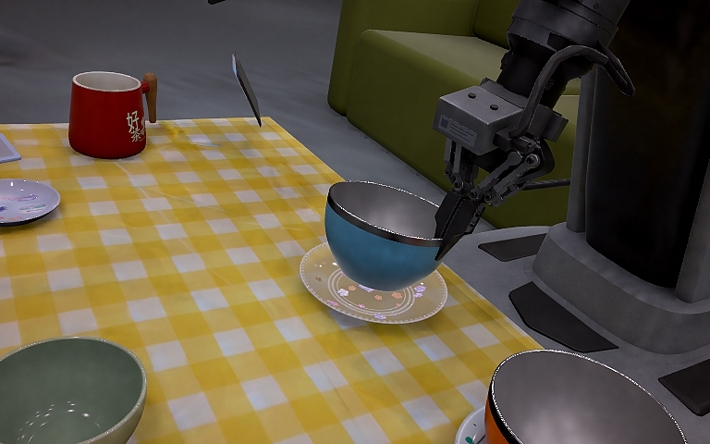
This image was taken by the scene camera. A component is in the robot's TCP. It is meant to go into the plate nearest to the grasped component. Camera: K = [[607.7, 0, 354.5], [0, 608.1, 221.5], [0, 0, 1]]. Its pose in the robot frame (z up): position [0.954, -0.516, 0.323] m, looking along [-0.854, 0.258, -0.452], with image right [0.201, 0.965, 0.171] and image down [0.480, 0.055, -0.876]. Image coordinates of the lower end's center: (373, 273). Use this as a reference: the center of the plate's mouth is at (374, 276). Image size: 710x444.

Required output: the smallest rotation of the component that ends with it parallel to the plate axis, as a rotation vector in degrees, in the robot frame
[7, 4, 0]
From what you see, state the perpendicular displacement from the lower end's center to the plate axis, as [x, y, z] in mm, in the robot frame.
[-5.5, 3.6, 0.0]
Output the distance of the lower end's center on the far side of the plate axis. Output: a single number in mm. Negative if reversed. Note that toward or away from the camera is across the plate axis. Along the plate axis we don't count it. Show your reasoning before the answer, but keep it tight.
Lower end at (373, 273), plate at (374, 276)
Gap along the axis ≈ 7.4 mm
Pushed straight in, it lands at (371, 279)
Its miss has a component of 3.5 px towards the camera
Scale that way ≈ 0.55 px/mm
Offset = 3.5 / 0.55 = 6.4 mm
Final answer: -6.4
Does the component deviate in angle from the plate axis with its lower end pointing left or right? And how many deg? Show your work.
Lower end at (373, 273)
50 mm back along its center line: (388, 225)
If it were straight, that would be at (383, 226)
The difference has a component of 5.0 px right
At about 1.1 px/mm, that's 5.0 / 1.1 = 4.5 mm
Its back end leans asin(4.5 / 50) = 5° that way, so its lower end points left
Final answer: left, 5 degrees
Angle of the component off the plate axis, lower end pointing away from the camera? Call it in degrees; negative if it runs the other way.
-6
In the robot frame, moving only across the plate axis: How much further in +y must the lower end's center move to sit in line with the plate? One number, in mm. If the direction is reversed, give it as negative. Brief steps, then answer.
Move right ≈ 1.5 mm, along [0.34, 0.94, 0.00]
Move away from the camera ≈ 6.4 mm, along [-0.94, 0.34, 0.00]
y: 1.5 × 0.94 + 6.4 × 0.34 = 3.6 mm
Final answer: 3.6
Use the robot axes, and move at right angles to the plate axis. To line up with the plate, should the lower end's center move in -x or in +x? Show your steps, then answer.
Move right ≈ 1.5 mm, along [0.34, 0.94, 0.00]
Move away from the camera ≈ 6.4 mm, along [-0.94, 0.34, 0.00]
x: 1.5 × 0.34 + 6.4 × -0.94 = -5.5 mm
Final answer: -x
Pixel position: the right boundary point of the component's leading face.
(408, 284)
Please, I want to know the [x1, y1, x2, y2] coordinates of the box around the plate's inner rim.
[303, 240, 444, 320]
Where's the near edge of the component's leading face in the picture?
(369, 289)
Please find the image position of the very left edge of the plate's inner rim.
(304, 260)
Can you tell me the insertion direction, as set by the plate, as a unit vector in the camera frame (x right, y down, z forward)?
[-0.17, 0.88, 0.45]
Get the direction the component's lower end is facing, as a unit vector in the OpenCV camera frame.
[-0.27, 0.89, 0.36]
